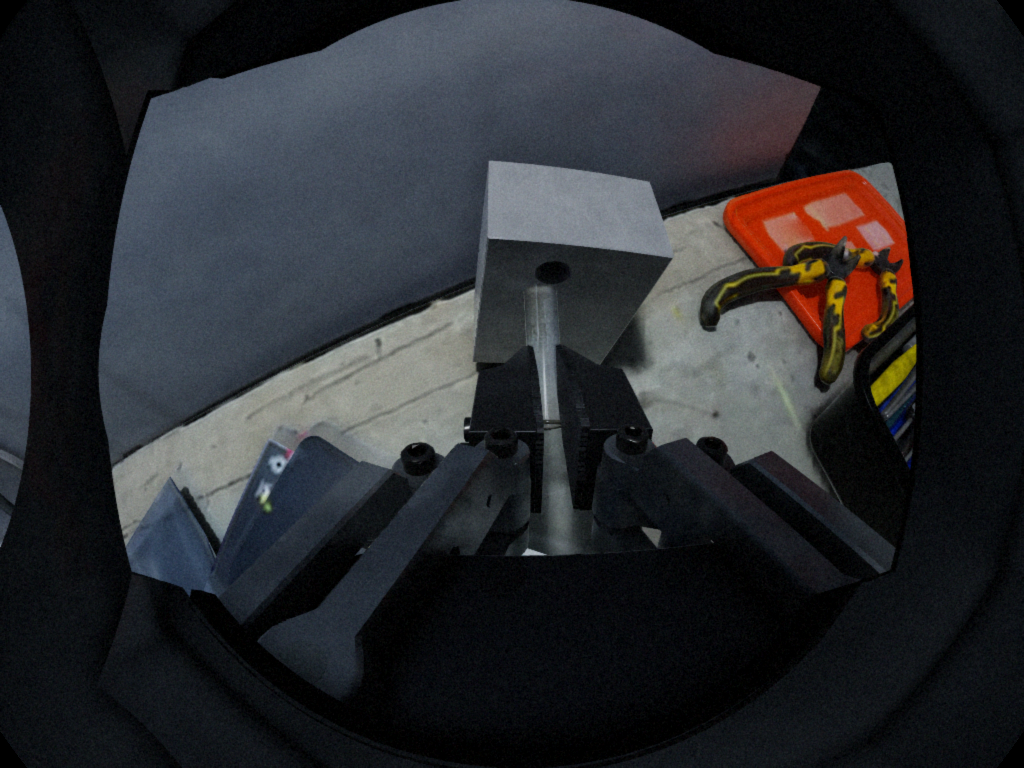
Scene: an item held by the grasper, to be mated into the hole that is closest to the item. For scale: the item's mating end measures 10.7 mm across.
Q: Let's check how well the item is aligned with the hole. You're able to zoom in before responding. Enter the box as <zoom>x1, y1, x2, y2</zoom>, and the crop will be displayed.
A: <zoom>440, 240, 620, 420</zoom>
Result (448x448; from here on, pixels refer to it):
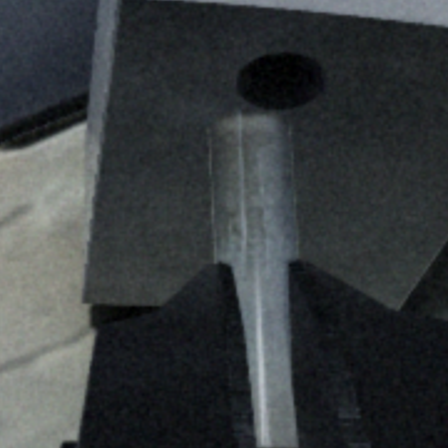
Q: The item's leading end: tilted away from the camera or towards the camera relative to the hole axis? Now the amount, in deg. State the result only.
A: 7° towards
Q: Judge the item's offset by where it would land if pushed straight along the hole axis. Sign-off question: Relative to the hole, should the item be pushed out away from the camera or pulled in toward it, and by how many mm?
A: In toward the camera, 8.0 mm
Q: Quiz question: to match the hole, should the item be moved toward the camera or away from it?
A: Toward it
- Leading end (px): (249, 128)
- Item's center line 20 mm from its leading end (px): (257, 271)
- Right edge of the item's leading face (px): (290, 126)
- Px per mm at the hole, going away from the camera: 4.9
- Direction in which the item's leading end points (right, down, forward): [-0.03, -0.96, 0.28]
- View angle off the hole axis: 52°
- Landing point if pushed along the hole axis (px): (248, 122)
